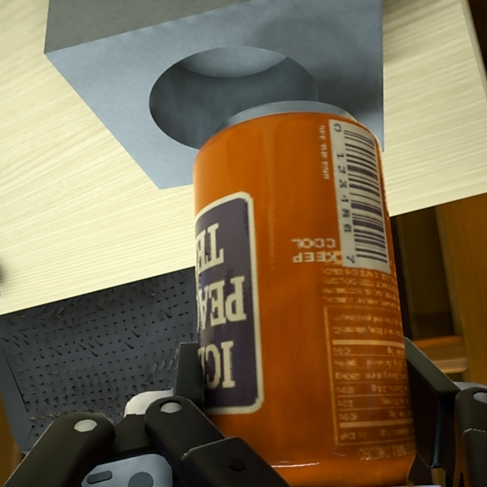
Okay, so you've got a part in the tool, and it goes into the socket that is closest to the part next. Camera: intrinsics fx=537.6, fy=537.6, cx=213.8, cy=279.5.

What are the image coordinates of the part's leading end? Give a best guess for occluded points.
(283, 140)
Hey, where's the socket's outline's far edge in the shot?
(238, 152)
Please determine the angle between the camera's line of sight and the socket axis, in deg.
53.7
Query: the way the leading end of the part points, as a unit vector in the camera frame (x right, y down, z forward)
[-0.04, -0.97, 0.23]
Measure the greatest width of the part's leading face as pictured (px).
153
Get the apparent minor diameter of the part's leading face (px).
72
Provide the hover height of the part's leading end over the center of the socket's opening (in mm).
21.3
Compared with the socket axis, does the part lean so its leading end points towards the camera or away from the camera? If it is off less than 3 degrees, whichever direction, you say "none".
Towards
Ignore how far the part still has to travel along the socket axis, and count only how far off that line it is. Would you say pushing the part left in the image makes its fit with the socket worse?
No
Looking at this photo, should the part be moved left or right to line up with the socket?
It should be moved left.
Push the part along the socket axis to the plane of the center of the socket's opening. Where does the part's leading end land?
(279, 83)
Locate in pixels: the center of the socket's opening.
(233, 107)
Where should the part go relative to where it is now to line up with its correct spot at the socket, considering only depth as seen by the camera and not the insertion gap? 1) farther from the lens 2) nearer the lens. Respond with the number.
1
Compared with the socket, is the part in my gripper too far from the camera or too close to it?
It's too close to the camera.
